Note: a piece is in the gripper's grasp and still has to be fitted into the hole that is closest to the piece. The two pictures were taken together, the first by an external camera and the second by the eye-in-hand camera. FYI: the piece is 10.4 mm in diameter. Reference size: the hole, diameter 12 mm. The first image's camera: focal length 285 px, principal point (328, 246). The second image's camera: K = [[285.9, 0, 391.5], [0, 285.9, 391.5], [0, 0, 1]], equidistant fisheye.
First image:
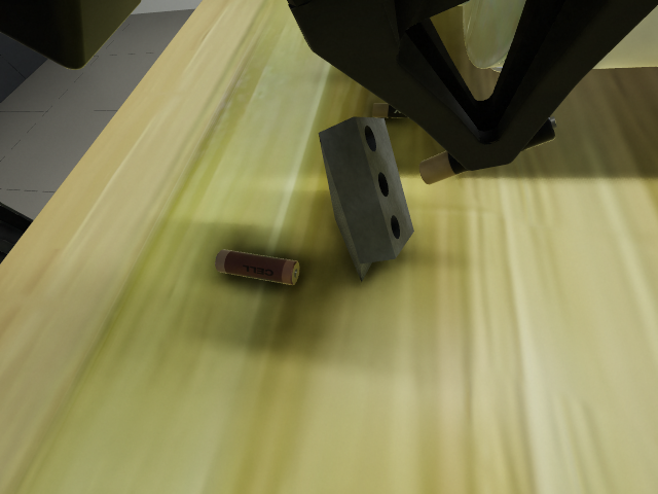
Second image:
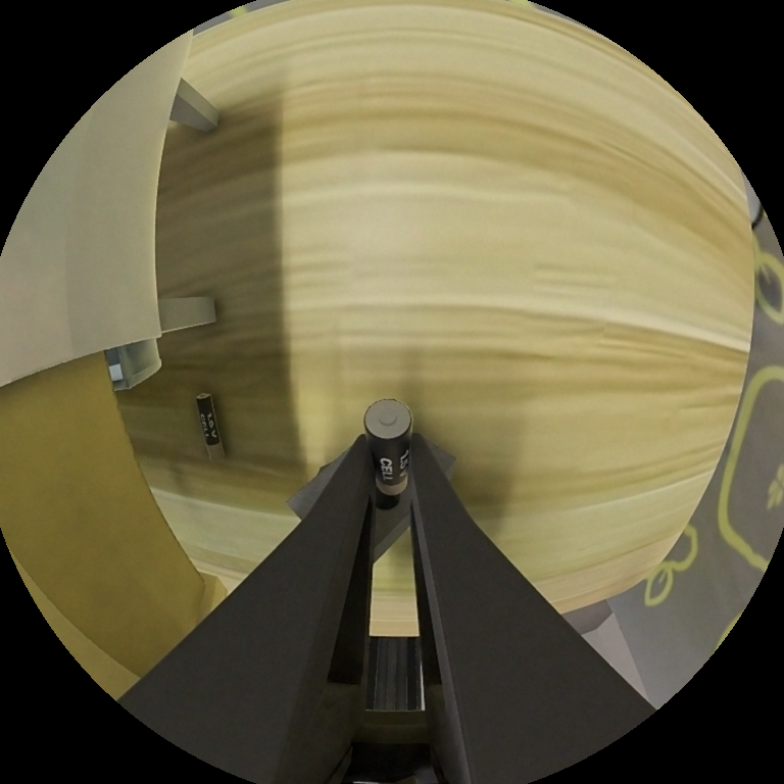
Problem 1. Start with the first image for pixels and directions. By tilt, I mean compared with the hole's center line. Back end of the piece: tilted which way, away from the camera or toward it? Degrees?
Toward the camera, 9°
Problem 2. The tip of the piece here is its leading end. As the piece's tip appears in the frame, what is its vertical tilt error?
Tip tilted down
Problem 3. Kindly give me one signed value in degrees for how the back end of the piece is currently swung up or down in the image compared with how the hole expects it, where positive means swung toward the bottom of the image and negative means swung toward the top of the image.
-5°
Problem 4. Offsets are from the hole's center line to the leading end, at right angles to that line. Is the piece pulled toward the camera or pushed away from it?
pulled
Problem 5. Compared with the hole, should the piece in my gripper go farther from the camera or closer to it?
It should go farther from the camera.
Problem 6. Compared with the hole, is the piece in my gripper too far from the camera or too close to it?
It's too close to the camera.
